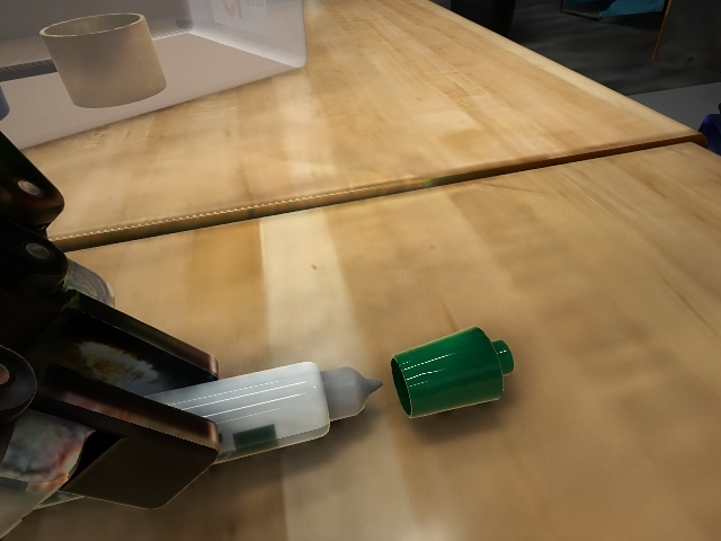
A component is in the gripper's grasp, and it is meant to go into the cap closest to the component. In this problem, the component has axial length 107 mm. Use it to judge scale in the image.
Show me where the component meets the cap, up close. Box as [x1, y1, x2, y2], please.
[160, 251, 450, 541]
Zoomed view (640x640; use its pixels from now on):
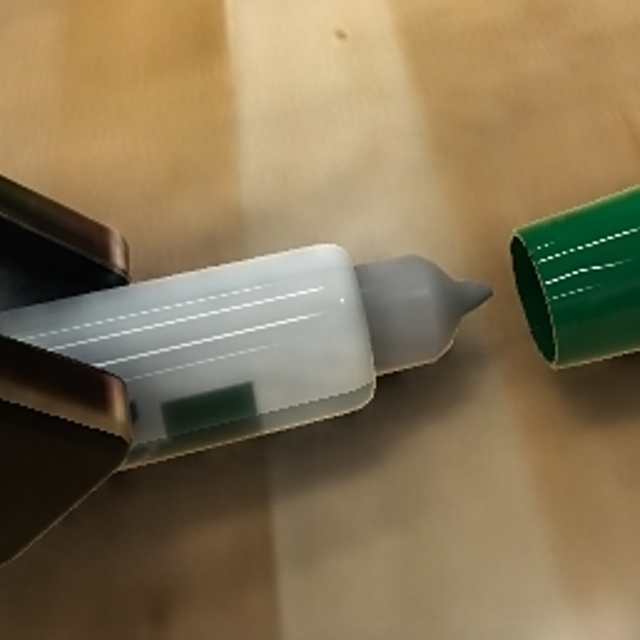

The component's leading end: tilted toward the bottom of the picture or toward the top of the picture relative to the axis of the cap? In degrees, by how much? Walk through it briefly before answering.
Leading end at [491, 290]
30 mm back along its center line: [217, 353]
If it were straight, that would be at [221, 367]
The difference has a component of 14.3 px toward the top of the picture
At about 9.82 px/mm, that's 14.3 / 9.82 = 1.5 mm
Its back end leans asin(1.5 / 30) = 3° that way, so its leading end points toward the bottom of the picture
Answer: down, 3°

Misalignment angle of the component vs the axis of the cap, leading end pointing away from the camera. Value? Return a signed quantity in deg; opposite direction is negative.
4

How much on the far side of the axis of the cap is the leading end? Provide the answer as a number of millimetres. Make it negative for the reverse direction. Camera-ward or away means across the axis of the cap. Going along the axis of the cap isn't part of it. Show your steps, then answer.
Leading end at [491, 290], cap at [532, 298]
Gap along the axis ≈ 3.3 mm
Pushed straight in, it lands at [519, 282]
Its miss has a component of 7.6 px further from the camera
Scale that way ≈ 1.73 px/mm
Offset = 7.6 / 1.73 = 4.4 mm
Answer: 4.4
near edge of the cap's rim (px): [545, 295]
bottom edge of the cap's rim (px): [551, 363]
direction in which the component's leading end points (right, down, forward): [0.96, -0.16, 0.23]
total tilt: 5°
